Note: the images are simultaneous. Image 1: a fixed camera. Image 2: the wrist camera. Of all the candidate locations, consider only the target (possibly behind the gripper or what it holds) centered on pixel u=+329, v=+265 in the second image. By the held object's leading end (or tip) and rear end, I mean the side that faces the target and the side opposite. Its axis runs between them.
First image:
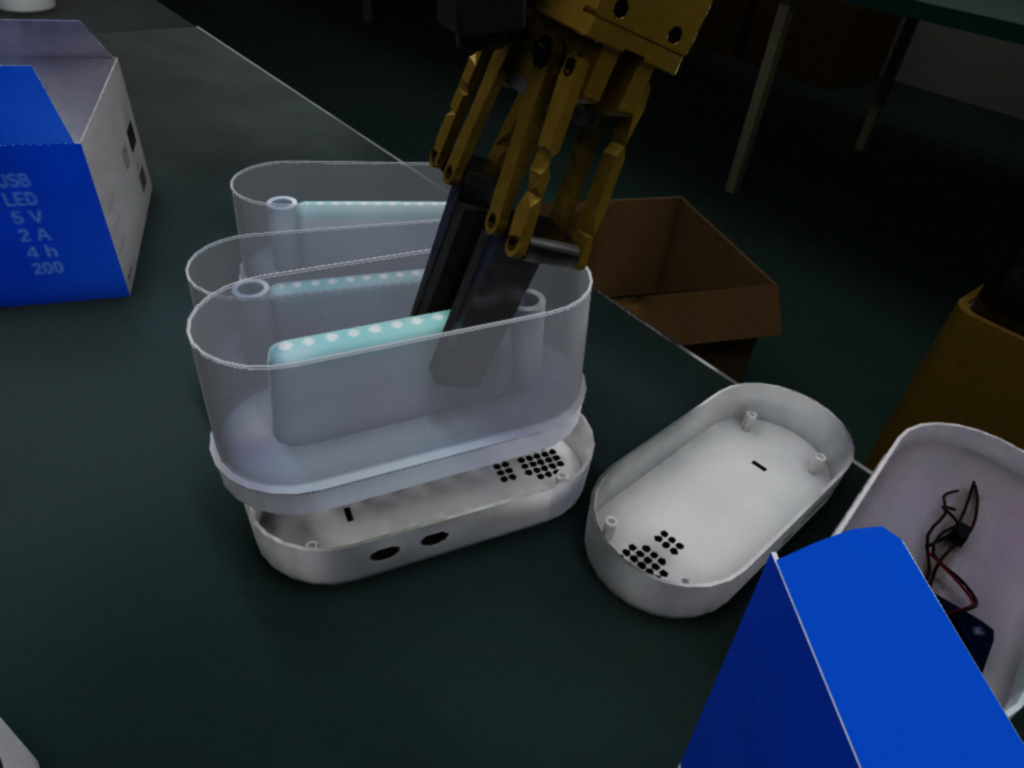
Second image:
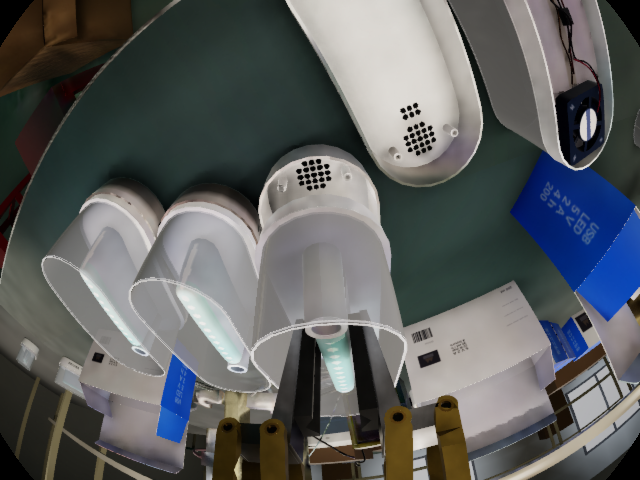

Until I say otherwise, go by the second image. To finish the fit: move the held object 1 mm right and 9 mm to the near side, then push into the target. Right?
Yes. It's already straight, so go ahead.
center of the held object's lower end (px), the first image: [412, 425]
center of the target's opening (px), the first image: [430, 456]
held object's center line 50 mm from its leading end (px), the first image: [407, 341]
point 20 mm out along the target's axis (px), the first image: [430, 428]
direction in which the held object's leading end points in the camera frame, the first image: [-0.06, 0.78, 0.63]
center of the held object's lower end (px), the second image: [332, 295]
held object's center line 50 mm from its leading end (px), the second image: [337, 356]
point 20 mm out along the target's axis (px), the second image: [332, 284]
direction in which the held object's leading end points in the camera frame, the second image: [-0.04, -0.65, 0.76]
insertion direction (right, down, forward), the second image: [-0.05, -0.63, 0.78]
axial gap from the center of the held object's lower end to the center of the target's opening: 24 mm
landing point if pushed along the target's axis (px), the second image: [329, 273]
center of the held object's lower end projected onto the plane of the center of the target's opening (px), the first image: [412, 459]
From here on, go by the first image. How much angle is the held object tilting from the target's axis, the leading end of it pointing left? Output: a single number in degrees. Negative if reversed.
-1
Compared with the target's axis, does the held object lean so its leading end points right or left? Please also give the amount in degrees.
right, 1°
